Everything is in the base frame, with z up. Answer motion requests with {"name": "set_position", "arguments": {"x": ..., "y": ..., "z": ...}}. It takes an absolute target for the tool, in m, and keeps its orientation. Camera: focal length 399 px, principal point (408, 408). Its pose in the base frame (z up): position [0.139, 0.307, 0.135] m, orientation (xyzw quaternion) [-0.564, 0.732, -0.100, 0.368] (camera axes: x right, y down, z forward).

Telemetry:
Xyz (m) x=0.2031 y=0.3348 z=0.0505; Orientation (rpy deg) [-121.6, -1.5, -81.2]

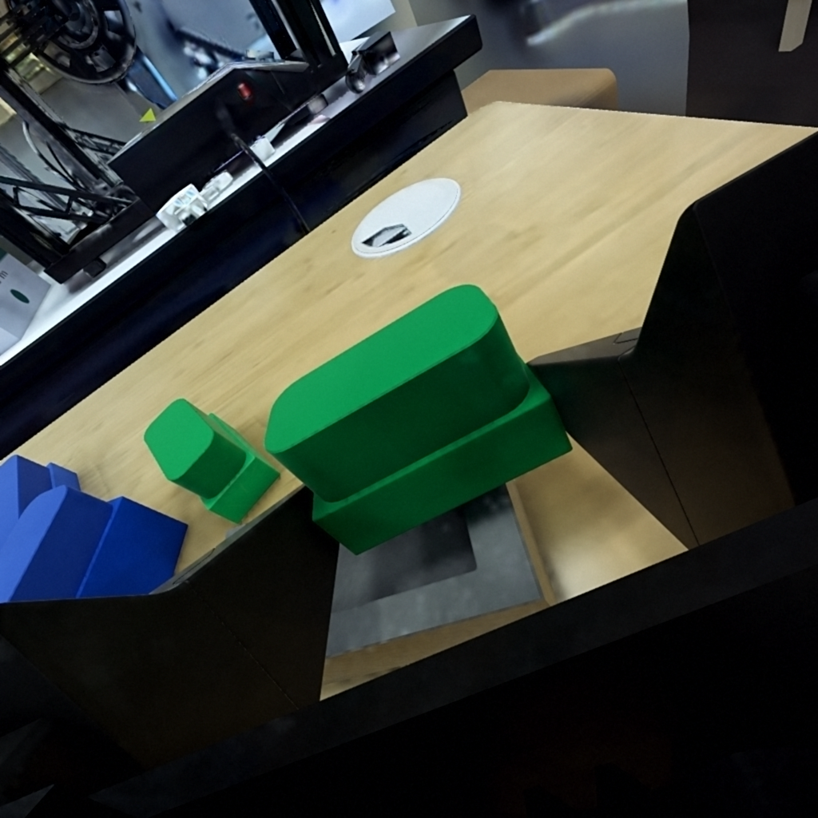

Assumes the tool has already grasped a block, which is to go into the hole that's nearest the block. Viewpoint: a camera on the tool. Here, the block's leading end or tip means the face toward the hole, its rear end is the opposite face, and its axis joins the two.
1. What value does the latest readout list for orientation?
[-121.6, -1.5, -81.2]
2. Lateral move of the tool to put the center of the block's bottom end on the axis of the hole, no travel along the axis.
{"name": "set_position", "arguments": {"x": 0.1901, "y": 0.3662, "z": 0.0505}}
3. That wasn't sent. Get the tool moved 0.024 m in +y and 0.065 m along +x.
{"name": "set_position", "arguments": {"x": 0.2681, "y": 0.3588, "z": 0.0505}}
